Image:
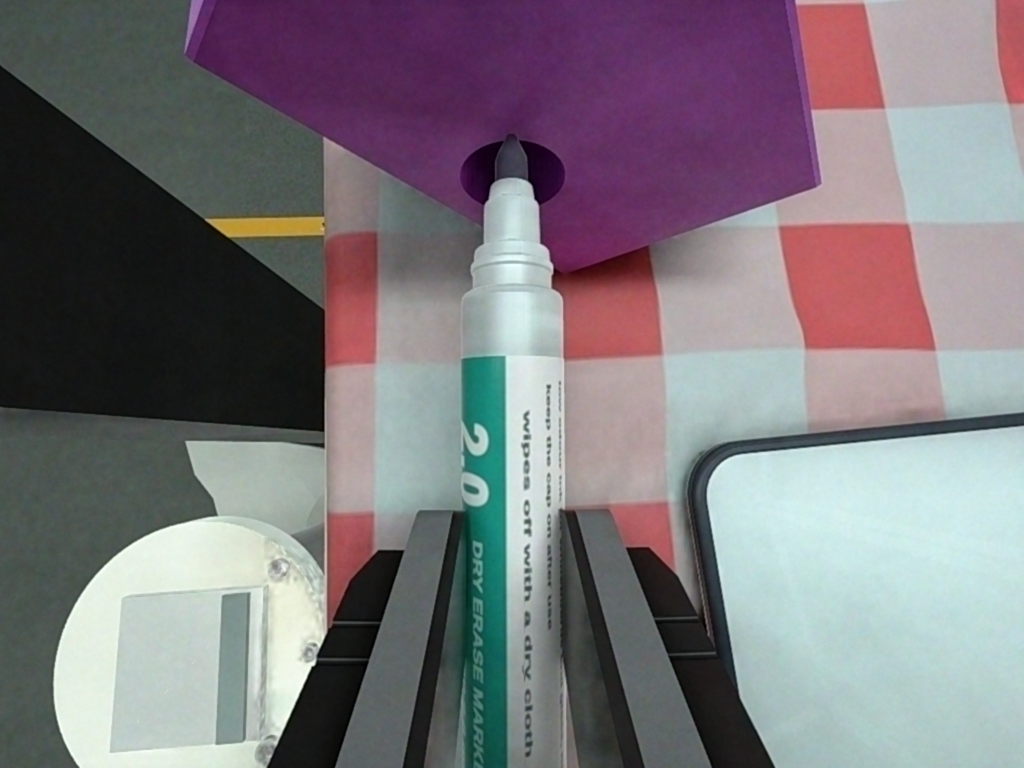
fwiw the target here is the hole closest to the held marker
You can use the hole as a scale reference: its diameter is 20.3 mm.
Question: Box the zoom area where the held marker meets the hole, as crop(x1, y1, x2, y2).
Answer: crop(260, 0, 850, 590)
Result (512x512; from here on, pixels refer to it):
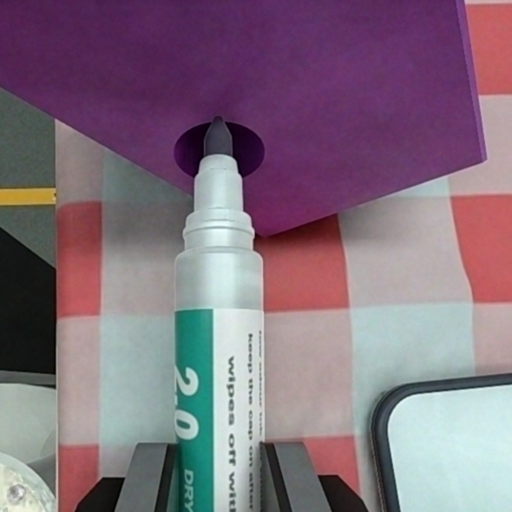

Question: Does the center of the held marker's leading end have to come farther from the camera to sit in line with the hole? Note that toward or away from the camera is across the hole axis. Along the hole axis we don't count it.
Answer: Yes

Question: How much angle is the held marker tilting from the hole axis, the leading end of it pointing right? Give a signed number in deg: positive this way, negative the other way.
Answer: 0

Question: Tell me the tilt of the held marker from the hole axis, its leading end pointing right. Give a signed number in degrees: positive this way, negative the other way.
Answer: 0

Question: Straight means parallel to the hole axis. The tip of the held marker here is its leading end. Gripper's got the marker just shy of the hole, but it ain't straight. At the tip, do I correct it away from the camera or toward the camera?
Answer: Away

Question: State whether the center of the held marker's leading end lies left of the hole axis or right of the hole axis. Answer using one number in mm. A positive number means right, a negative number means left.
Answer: -0.1

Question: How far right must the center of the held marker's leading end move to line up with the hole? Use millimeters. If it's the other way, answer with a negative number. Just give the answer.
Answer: 0.1
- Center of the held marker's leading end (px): [218, 117]
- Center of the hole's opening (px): [219, 156]
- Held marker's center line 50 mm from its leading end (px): [219, 387]
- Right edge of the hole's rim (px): [264, 155]
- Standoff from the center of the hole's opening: 1.5 mm
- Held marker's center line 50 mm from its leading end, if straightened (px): [221, 390]
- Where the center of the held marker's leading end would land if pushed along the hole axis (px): [217, 110]
